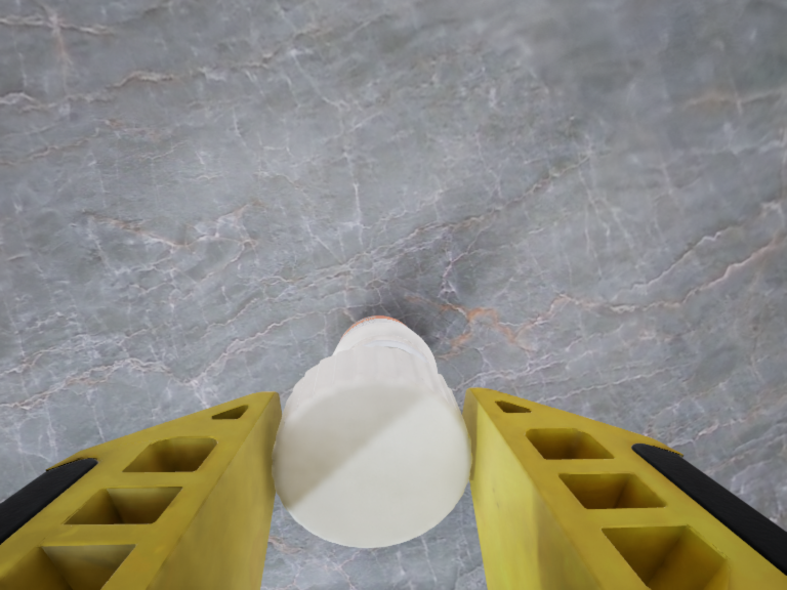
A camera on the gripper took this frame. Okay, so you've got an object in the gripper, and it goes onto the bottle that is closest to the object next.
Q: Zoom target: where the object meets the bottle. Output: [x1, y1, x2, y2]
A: [250, 280, 560, 590]
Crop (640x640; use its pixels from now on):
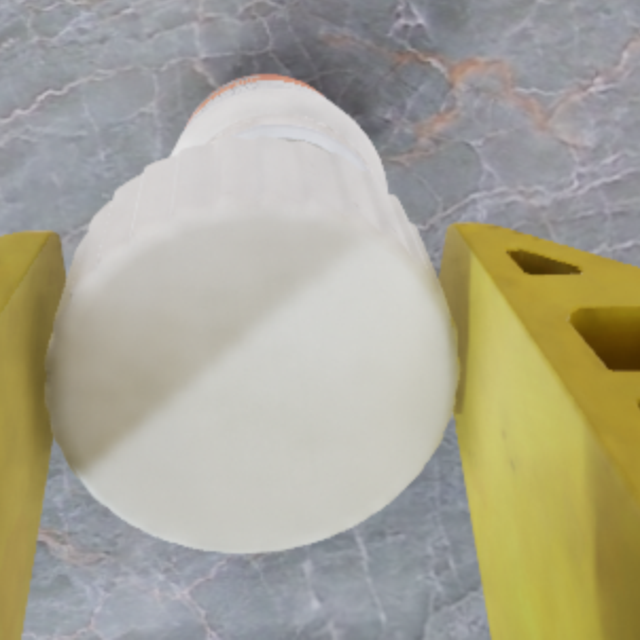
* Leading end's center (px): [251, 304]
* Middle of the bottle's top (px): [280, 231]
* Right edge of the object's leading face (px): [430, 299]
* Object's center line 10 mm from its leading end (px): [254, 359]
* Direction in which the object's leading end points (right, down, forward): [-0.08, -0.26, 0.96]

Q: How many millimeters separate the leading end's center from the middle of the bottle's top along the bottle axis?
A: Unclear from nearly end-on: probably 41 to 56 mm. A look from the side would help.
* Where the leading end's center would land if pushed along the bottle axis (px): [250, 221]
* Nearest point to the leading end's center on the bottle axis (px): [295, 318]
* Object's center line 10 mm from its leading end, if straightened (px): [252, 335]

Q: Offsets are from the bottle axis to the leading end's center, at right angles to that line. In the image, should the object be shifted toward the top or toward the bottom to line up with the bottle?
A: Toward the bottom

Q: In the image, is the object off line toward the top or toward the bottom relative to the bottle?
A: Toward the top

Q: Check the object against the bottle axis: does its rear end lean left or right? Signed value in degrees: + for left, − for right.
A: -1

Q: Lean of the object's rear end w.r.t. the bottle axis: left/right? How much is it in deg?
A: Right, 1°

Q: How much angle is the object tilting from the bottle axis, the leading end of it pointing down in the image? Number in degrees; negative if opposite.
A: -15
